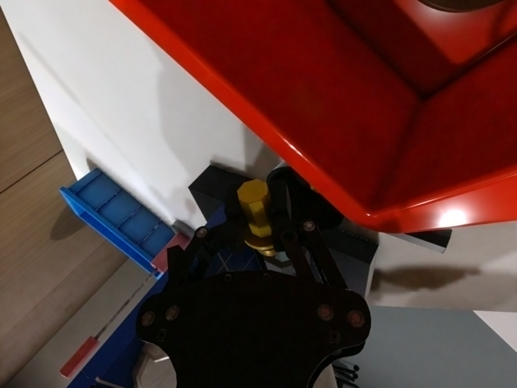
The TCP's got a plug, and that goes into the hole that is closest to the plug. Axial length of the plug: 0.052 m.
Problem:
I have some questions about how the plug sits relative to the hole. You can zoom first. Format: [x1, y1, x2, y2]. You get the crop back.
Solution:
[200, 160, 350, 310]
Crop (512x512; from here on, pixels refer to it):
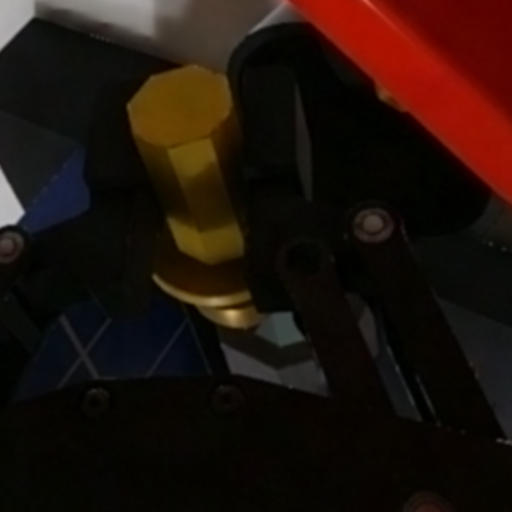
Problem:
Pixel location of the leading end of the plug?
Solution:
[243, 292]
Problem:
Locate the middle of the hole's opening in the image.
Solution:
[287, 294]
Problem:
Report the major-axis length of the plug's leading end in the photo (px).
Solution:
87
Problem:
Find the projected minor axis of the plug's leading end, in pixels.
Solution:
74
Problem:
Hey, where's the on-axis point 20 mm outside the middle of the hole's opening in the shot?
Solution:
[272, 232]
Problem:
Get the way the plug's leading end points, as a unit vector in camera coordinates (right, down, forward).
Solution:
[0.21, 0.65, 0.73]
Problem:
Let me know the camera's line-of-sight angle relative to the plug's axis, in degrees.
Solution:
33
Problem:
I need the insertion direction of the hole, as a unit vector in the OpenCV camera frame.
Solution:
[0.20, 0.67, 0.72]
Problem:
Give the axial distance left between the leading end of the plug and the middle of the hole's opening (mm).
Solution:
6.4
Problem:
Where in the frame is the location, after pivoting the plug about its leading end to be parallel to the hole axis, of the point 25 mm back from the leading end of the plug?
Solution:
[218, 210]
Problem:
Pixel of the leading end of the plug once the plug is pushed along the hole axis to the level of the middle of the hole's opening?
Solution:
[249, 310]
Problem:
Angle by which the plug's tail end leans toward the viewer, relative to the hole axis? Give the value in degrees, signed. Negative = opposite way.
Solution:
1
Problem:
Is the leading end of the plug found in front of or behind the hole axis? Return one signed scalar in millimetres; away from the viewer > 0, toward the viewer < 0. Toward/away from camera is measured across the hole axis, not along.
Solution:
-1.3
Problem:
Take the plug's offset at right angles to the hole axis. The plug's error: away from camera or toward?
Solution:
Toward the camera.
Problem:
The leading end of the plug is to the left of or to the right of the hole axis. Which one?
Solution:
Left
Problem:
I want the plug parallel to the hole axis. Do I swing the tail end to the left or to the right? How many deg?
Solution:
1° right
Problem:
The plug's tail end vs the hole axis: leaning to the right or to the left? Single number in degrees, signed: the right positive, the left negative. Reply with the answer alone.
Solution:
-1
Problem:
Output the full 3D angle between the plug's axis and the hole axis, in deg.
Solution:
1
